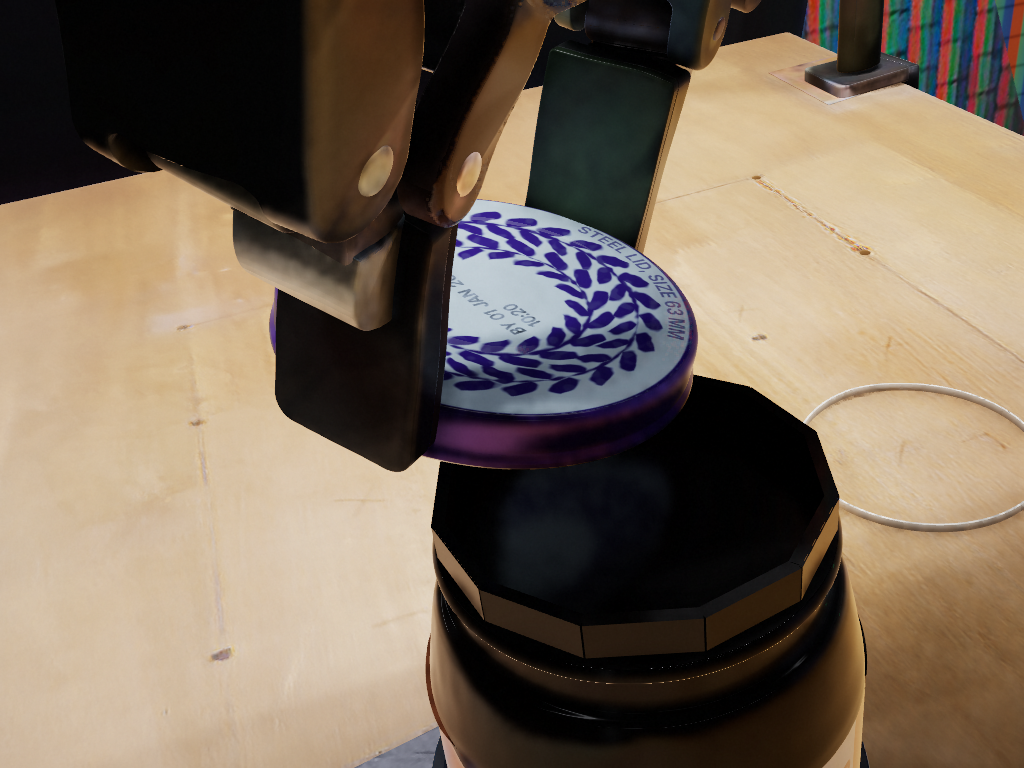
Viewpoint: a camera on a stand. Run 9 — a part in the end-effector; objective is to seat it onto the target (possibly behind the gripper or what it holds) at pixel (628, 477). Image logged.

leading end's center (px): (484, 334)
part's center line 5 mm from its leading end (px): (488, 308)
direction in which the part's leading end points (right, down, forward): [-0.14, 0.81, 0.57]
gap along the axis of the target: 0.0137 m
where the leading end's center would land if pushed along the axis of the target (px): (495, 405)
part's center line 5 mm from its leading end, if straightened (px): (480, 307)
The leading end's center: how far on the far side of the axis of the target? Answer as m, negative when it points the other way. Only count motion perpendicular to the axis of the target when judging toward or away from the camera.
0.0231
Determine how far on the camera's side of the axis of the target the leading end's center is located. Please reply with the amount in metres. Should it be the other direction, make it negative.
-0.0231
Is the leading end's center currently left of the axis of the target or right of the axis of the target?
left
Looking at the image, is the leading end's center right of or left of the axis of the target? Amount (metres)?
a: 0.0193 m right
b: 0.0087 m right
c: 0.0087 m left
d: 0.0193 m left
d
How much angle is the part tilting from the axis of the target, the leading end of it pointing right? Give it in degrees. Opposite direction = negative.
-15
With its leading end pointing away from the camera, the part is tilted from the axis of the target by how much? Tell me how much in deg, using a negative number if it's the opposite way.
2
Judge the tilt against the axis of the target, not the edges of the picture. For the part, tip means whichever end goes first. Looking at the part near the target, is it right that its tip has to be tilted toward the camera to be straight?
Yes
